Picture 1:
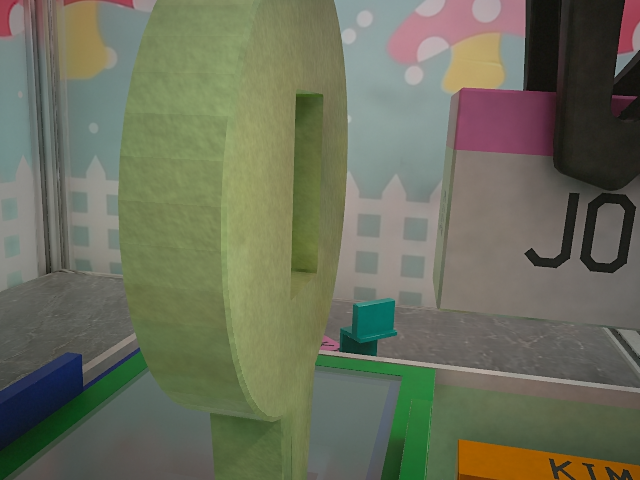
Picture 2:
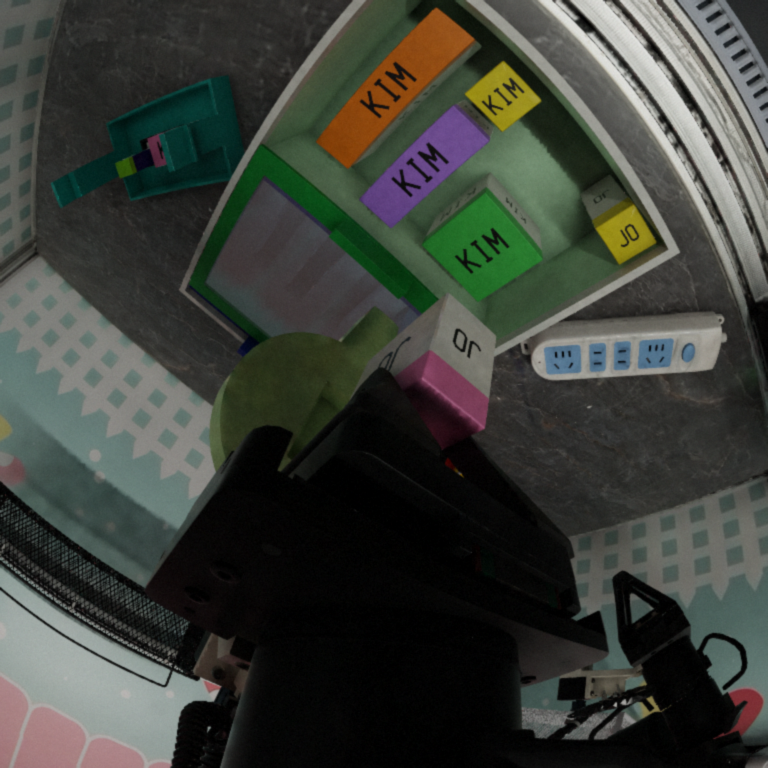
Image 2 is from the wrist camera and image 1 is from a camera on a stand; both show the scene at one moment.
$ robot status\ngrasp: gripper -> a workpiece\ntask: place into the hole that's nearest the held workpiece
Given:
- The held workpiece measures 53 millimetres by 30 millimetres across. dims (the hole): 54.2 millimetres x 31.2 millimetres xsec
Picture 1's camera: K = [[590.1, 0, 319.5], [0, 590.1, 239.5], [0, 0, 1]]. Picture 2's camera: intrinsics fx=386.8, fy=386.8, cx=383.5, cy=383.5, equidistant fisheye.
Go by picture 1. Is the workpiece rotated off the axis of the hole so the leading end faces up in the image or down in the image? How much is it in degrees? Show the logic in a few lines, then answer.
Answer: Leading end at x=444, y=195
30 mm back along its center line: x=564, y=205
If it were straight, that would be at x=567, y=203
The difference has a component of 1.8 px down in the image
At about 4.01 px/mm, that's 1.8 / 4.01 = 0.4 mm
Its back end leans asin(0.4 / 30) = 1° that way, so its leading end points up in the image
Answer: Up, 1°

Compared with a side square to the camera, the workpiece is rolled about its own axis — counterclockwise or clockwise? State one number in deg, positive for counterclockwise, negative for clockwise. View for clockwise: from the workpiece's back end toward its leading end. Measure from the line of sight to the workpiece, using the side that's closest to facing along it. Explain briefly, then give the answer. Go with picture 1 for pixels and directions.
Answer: Across its leading end, its midline runs from x=434, y=294 to x=455, y=90
Square to the camera, that would run from x=434, y=296 to x=454, y=92
So it's rolled about 6° counterclockwise
Answer: 6

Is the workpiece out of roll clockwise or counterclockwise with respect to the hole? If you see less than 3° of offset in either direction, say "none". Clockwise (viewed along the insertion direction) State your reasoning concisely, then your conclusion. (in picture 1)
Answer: Across its leading end, its midline runs from x=434, y=294 to x=455, y=90
Matched to the hole, that would run from x=434, y=294 to x=455, y=90
So it's rolled about 0°
Answer: none

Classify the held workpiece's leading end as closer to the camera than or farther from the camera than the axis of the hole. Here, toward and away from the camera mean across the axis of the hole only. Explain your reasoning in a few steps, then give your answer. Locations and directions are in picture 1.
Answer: Picture 1: leading end at x=444, y=195, hole at x=307, y=192
Picture 2: leading end at x=375, y=415, hole at x=330, y=432
Let g be the gap along the axis, d the offset away from picture 1's camera, and s the offset downward in picture 1
s ≈ -1.2 mm
In picture 1 it looks 35.3 mm out along the axis: 0.97 g + 0.24 d = 35.3
In picture 2 it looks 3.5 mm across the axis (down is positive): -0.92 d - 0.39 s = 3.5
Solving: g = 37.2 mm, d = -3.3 mm
Answer: Closer

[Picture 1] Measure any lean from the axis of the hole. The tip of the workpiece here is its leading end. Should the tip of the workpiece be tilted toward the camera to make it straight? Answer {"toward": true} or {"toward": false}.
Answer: {"toward": false}
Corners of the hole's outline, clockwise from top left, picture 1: x=295, y=88, x=323, y=94, x=317, y=272, x=290, y=301
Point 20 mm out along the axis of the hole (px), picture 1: x=379, y=196
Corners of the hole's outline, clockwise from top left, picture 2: x=327, y=380, x=367, y=412, x=334, y=489, x=286, y=456
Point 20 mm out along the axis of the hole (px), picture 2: x=351, y=420
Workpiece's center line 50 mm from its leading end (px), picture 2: x=448, y=365
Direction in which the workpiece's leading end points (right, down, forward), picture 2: [-0.58, 0.44, 0.69]
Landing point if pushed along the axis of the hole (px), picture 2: x=333, y=437
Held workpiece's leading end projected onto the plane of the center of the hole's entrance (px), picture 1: x=305, y=187

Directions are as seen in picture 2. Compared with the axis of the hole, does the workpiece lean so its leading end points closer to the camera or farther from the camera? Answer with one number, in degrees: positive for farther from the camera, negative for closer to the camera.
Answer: 1

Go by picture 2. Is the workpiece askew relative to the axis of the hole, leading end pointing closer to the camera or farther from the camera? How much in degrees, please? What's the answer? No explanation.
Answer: Farther, 1°
